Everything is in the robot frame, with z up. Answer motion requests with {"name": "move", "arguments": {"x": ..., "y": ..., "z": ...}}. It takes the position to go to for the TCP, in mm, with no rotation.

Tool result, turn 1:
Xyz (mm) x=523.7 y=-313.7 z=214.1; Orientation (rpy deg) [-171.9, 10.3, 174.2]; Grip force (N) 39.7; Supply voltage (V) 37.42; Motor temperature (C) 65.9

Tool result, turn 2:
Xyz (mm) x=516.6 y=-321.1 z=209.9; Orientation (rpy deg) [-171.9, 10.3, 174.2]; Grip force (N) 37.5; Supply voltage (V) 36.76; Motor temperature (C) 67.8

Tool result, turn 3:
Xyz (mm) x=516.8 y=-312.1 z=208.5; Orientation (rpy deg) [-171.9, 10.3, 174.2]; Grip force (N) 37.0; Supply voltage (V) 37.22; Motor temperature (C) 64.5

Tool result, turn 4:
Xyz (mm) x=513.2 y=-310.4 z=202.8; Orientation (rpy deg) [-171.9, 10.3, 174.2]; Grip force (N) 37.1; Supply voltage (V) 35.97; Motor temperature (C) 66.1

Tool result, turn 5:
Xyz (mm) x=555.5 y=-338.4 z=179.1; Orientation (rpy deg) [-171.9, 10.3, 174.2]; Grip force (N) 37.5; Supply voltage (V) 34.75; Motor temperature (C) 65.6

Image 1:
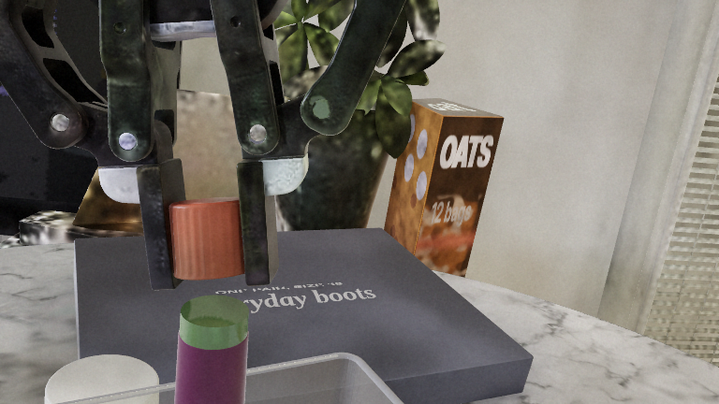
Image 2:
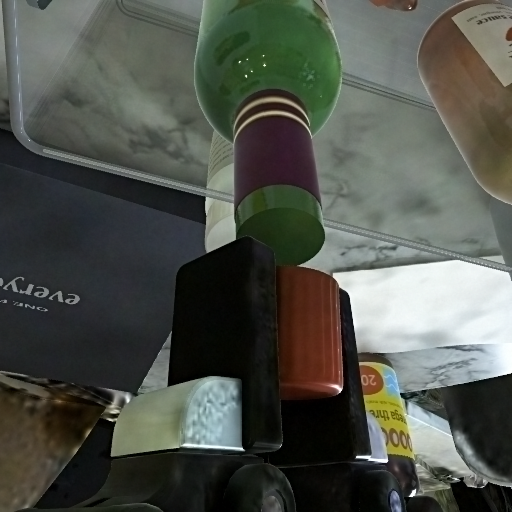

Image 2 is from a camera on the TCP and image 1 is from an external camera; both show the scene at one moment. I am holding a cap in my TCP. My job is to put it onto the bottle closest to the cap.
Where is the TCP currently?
x=555.5 y=-338.4 z=179.1
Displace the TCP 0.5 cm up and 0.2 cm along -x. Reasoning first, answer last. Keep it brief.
Now at x=555.5 y=-338.4 z=179.1
Move by x=-2.0 y=0.0 z=5.0
x: 555.5 - 2.0 = 553.5
y: -338.4 + 0.0 = -338.4
z: 179.1 + 5.0 = 184.1
Final answer: {"name": "move", "arguments": {"x": 553.5, "y": -338.4, "z": 184.1}}
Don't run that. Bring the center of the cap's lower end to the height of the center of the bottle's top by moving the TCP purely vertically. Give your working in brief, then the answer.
Now at x=555.5 y=-338.4 z=179.1
Move by x=0.0 y=0.0 z=-12.3
x: 555.5 + 0.0 = 555.5
y: -338.4 + 0.0 = -338.4
z: 179.1 - 12.3 = 166.8
Final answer: {"name": "move", "arguments": {"x": 555.5, "y": -338.4, "z": 166.8}}
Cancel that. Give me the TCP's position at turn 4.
x=513.2 y=-310.4 z=202.8
